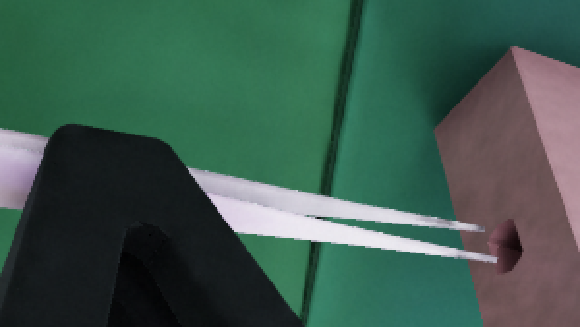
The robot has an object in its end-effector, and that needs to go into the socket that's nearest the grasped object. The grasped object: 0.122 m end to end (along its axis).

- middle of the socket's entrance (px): (505, 246)
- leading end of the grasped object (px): (489, 244)
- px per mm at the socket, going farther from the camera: 4.5
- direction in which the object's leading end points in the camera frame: [0.89, 0.18, 0.41]
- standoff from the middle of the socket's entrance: 2.2 mm
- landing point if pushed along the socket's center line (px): (502, 247)
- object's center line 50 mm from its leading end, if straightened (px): (163, 158)
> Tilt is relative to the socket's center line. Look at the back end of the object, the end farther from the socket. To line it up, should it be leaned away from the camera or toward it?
Away
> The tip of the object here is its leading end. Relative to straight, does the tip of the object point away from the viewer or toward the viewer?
away
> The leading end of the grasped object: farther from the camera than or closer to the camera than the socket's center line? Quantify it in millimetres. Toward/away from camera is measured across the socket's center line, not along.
farther, 0.6 mm
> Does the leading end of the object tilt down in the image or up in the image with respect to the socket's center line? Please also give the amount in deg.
up, 5°
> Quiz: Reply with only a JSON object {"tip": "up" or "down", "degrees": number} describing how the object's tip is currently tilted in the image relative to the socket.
{"tip": "up", "degrees": 5}
